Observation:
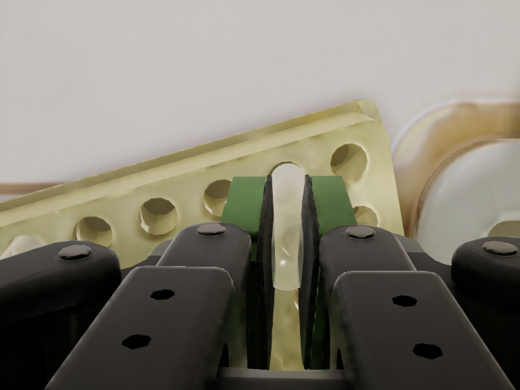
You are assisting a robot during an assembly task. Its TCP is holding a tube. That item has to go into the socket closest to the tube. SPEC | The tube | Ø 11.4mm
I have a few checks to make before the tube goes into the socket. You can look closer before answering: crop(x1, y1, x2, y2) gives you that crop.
crop(240, 120, 350, 230)
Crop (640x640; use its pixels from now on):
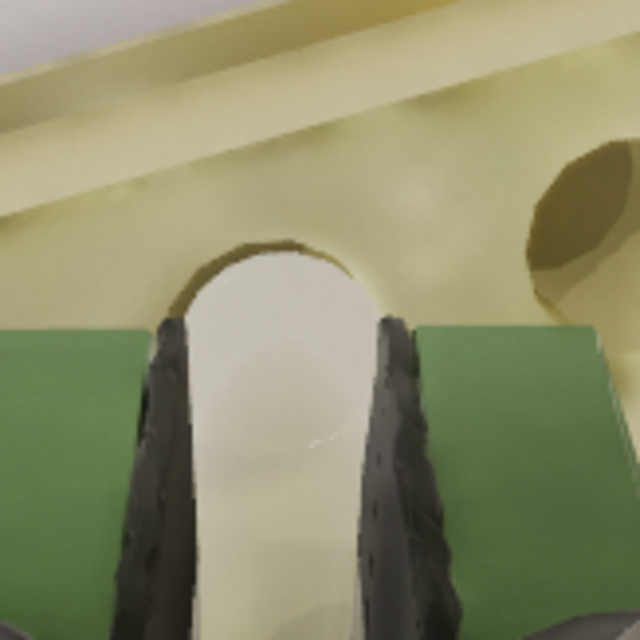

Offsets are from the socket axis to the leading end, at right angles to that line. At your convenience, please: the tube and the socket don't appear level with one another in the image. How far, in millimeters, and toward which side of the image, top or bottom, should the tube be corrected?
Toward the bottom, 1 mm

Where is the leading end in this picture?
[282, 352]

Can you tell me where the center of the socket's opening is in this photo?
[270, 348]

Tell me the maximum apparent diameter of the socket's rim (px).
223 px

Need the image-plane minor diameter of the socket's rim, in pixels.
211 px

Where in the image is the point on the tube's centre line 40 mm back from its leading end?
[279, 587]

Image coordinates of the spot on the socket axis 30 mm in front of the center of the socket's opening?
[388, 503]

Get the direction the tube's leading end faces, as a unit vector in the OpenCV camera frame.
[0.05, -0.27, 0.96]

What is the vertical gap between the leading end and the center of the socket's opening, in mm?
4 mm

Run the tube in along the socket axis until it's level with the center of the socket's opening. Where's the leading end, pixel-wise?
[270, 337]

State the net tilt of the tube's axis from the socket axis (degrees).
11°
